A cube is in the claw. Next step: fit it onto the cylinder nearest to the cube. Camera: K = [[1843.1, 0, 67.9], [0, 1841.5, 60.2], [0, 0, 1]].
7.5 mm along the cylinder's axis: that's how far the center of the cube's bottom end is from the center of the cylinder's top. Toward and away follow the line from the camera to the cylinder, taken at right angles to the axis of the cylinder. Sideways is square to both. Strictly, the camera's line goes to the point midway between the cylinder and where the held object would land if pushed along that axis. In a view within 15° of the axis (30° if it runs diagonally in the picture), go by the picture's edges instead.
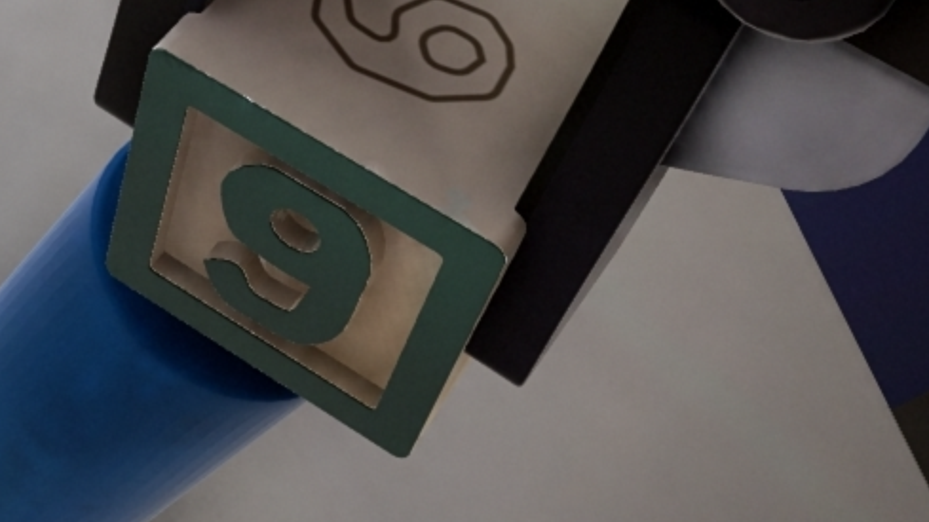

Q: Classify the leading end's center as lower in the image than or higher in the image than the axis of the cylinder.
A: lower

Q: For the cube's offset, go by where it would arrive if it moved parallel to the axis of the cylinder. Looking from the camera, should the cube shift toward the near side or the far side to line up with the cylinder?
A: Near side

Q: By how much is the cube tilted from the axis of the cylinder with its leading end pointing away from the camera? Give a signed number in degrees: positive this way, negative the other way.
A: 6

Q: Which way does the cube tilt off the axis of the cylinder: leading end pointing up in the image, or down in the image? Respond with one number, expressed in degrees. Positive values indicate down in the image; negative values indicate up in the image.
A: 16

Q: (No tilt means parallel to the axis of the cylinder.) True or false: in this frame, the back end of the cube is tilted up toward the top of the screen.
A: True

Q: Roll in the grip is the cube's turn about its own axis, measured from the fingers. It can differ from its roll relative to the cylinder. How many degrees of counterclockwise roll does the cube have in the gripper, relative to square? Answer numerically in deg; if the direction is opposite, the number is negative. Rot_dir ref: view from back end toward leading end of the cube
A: 2

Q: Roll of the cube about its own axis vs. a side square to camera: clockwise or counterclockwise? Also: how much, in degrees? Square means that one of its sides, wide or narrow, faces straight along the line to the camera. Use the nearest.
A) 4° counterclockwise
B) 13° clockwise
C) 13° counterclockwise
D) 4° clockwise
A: B

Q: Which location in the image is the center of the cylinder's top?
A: [242, 247]

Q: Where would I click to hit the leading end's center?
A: [337, 247]

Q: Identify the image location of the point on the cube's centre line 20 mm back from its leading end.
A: [390, 107]

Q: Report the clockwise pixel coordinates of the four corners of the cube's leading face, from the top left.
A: [280, 63], [559, 225], [404, 464], [103, 270]

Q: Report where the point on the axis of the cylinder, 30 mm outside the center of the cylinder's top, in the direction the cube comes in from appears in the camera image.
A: [413, 87]

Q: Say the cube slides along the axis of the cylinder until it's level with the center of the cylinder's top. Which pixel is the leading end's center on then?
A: [297, 282]

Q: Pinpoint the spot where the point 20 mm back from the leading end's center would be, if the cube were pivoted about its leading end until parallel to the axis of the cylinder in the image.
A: [459, 142]
